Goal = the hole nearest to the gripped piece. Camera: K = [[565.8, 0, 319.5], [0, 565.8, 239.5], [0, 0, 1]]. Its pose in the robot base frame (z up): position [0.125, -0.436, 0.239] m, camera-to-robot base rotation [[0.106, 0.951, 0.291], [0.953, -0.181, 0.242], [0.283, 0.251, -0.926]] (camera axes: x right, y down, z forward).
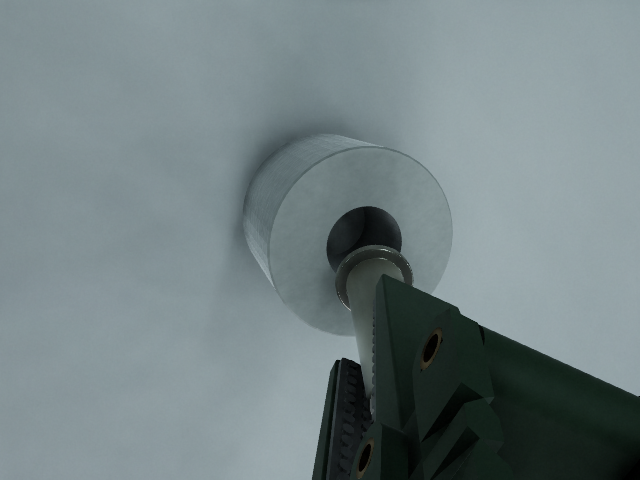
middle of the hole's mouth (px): (364, 245)
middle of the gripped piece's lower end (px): (373, 279)
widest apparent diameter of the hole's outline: 80 px
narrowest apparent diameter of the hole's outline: 72 px
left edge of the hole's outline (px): (326, 248)
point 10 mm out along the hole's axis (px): (375, 253)
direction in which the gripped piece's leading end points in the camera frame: [-0.04, -0.39, 0.92]
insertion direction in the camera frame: [-0.28, -0.25, 0.93]

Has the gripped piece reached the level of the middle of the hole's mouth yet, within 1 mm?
no
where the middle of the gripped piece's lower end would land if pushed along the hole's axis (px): (361, 269)

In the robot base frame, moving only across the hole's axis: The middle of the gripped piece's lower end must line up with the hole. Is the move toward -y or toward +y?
+y

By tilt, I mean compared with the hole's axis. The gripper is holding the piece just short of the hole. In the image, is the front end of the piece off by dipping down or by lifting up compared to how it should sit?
up

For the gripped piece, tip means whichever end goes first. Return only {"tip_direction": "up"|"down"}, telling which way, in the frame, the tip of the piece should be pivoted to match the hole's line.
{"tip_direction": "down"}

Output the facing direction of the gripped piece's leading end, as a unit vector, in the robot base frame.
[-0.11, 0.25, -0.96]

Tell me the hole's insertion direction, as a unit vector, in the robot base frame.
[0.00, 0.00, -1.00]

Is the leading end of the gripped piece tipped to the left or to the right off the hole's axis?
right

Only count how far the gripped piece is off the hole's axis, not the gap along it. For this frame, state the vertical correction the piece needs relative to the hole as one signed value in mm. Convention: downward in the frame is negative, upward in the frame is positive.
+9.0 mm
